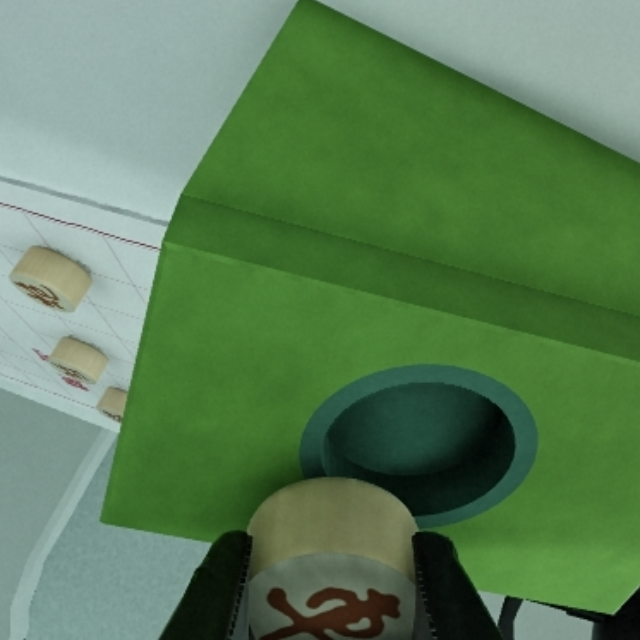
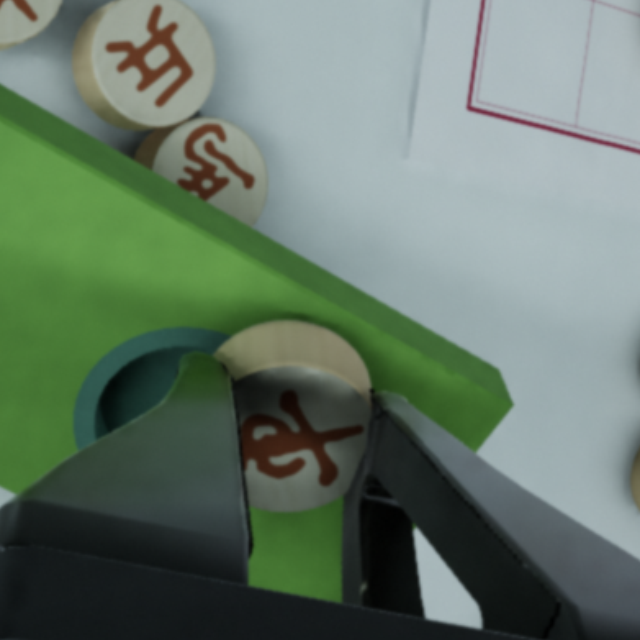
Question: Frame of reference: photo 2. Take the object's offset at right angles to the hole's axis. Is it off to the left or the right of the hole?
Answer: right

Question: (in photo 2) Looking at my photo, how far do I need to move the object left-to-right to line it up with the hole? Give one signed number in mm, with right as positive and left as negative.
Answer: -14.4 mm

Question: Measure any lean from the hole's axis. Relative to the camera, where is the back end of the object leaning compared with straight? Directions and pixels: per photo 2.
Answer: Away from the camera

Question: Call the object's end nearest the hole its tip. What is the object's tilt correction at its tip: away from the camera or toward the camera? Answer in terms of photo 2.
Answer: The tip needs 5° away from the camera.

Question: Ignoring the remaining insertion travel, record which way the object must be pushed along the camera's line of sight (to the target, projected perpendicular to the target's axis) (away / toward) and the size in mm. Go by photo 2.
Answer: Away, 8.9 mm

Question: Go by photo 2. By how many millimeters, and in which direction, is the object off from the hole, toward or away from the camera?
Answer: 8.9 mm toward the camera

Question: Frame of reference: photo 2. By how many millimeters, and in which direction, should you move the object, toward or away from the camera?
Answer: 8.9 mm away from the camera
